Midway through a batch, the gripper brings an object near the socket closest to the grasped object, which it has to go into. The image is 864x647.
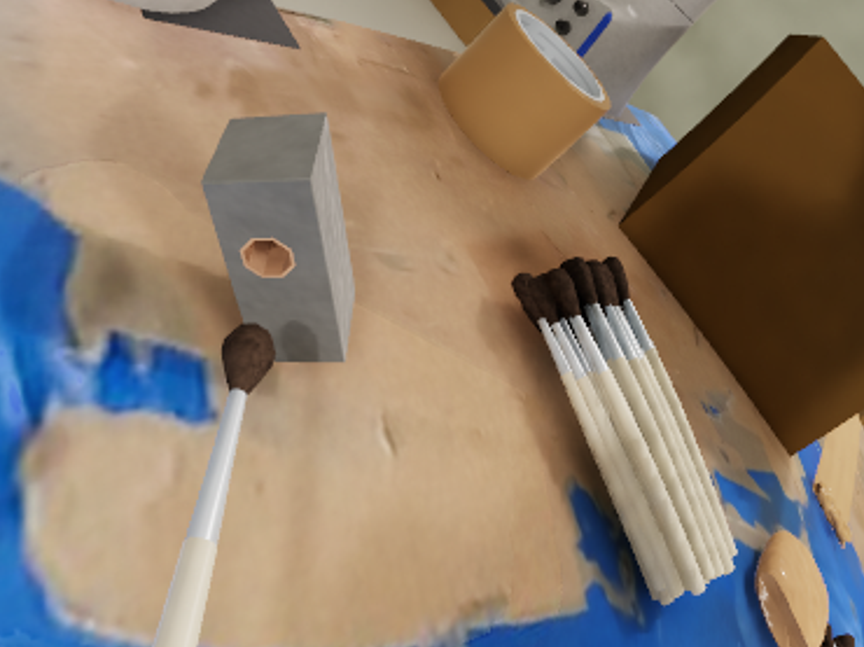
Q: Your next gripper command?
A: Swing the object's tail end 5 degrees farther from the camera, pivoting on its leading end. Move the object 1.6 mm left and 4.0 mm farther from the camera. Then slide it straight in.
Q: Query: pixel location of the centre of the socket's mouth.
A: (267, 258)
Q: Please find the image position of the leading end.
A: (253, 332)
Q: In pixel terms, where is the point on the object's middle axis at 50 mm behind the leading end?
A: (209, 509)
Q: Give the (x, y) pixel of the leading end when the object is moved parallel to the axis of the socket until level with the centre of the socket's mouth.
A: (276, 249)
